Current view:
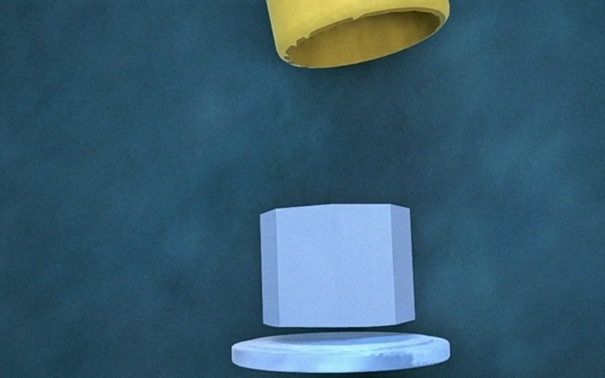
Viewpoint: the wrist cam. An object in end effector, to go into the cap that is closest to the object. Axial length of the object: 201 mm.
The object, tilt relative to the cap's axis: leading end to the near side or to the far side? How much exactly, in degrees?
far side, 3 degrees
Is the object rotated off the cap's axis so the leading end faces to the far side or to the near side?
far side
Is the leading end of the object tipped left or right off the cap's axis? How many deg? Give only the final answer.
right, 10 degrees
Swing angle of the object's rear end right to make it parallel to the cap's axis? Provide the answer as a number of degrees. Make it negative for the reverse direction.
10
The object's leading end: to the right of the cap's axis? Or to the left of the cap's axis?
left
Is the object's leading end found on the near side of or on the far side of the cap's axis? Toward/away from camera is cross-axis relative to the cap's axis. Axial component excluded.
near side
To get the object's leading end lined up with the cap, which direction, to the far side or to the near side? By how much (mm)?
far side, 3.0 mm
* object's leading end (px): (334, 211)
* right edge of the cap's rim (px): (441, 22)
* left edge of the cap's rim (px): (289, 59)
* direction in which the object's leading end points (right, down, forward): [-0.03, -1.00, 0.09]
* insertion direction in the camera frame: [-0.20, -0.98, 0.07]
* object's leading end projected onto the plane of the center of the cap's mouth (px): (300, 51)
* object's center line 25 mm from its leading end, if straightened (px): (366, 365)
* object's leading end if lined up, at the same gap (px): (398, 198)
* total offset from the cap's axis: 11.0 mm
